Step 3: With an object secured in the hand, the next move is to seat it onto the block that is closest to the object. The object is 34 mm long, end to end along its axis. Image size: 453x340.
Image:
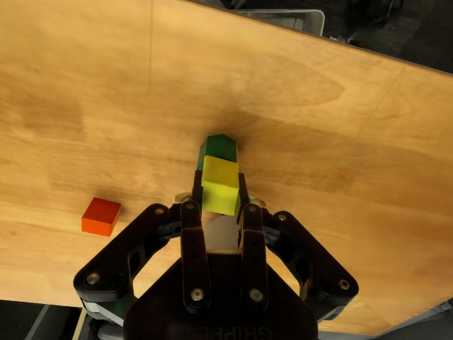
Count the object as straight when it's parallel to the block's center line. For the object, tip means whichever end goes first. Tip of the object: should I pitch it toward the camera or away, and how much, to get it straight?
Toward, 4°
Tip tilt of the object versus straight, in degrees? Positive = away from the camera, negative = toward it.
+4°
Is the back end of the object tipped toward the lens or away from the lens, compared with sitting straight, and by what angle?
Toward the lens, 4°
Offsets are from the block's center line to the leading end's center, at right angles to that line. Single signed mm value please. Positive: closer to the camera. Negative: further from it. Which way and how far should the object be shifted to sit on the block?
-9.1
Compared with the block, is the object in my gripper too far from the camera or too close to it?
It's too close to the camera.
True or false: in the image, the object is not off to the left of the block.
True
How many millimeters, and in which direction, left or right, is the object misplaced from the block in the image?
1.6 mm, right
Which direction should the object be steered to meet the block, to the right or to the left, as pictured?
It should be steered to the left.
